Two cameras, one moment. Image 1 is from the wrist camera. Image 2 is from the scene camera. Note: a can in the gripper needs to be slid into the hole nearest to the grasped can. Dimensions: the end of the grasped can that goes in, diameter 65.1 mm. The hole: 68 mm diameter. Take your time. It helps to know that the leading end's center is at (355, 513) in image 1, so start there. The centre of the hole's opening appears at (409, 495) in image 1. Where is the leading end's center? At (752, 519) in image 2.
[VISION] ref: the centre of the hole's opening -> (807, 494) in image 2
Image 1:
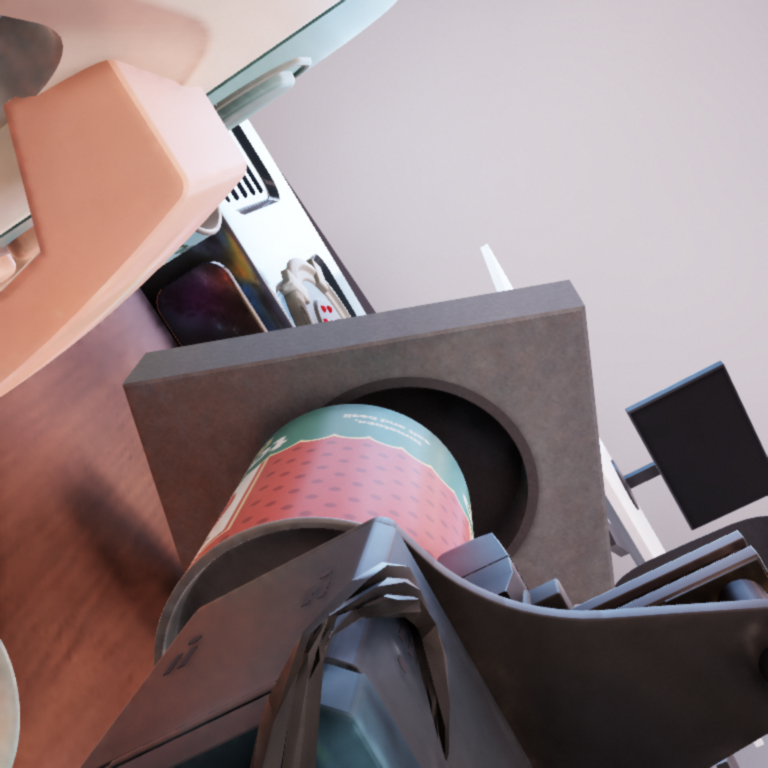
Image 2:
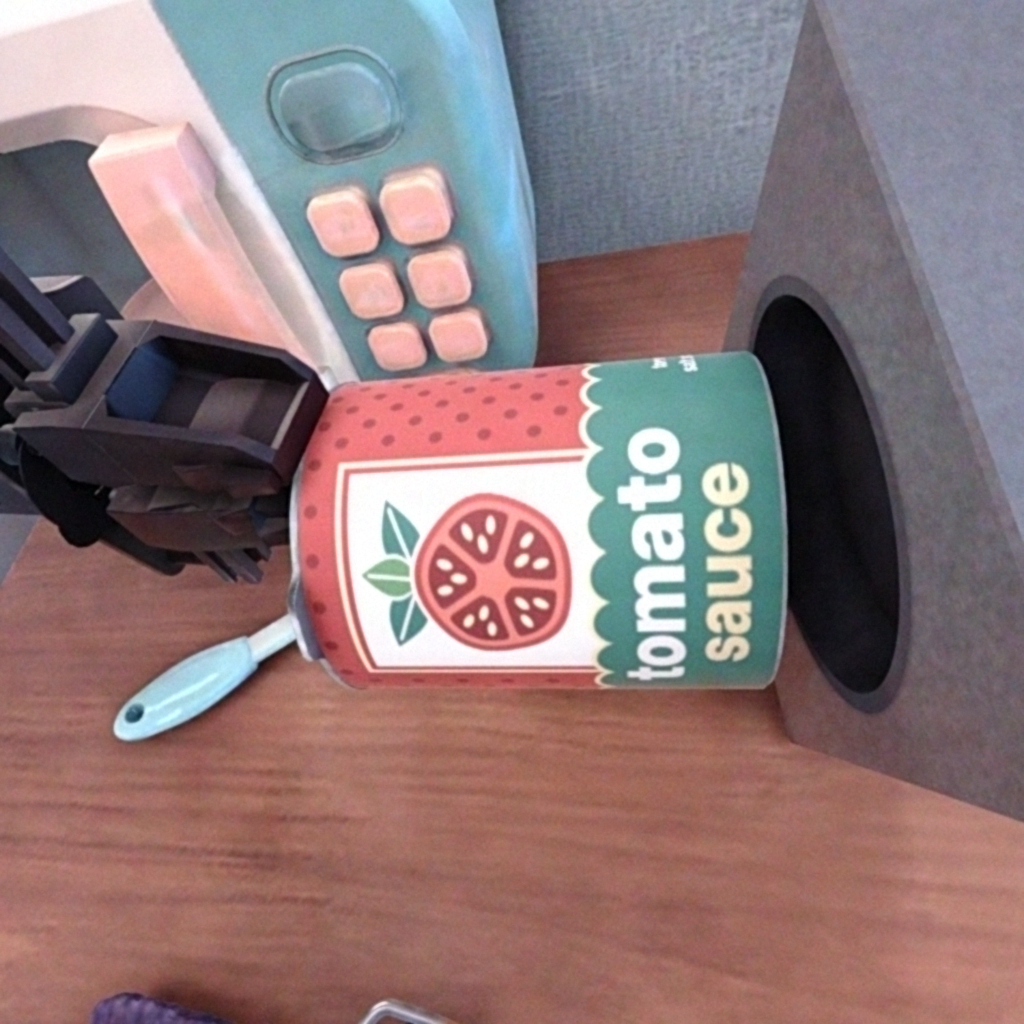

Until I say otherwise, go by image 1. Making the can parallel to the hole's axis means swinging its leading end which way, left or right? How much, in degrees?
left, 2°

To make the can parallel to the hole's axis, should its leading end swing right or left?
left

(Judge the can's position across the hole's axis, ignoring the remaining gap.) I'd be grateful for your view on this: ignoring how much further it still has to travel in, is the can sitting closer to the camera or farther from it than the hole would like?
farther

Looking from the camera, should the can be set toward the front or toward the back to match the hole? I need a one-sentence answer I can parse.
It should be set toward the front.

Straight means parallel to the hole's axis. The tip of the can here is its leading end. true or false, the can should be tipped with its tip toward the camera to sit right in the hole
true

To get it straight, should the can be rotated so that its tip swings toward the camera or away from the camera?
Toward the camera

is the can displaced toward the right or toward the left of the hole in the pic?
toward the left

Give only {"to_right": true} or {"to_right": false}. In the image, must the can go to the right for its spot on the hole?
{"to_right": true}
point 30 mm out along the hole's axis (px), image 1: (410, 554)
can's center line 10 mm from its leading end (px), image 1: (352, 527)
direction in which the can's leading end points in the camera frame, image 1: [0.06, -0.25, 0.97]
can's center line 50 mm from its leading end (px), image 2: (504, 528)
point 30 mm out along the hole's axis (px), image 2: (635, 526)
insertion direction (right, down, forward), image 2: [0.97, -0.19, -0.13]
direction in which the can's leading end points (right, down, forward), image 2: [0.98, -0.04, -0.18]
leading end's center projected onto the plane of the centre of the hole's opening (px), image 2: (787, 512)
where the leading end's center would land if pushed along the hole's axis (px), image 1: (356, 501)

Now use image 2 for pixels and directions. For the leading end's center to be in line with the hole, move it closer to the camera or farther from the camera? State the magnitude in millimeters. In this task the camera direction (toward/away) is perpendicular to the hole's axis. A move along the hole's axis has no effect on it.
closer, 15.2 mm

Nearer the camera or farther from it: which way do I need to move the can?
Nearer the camera.
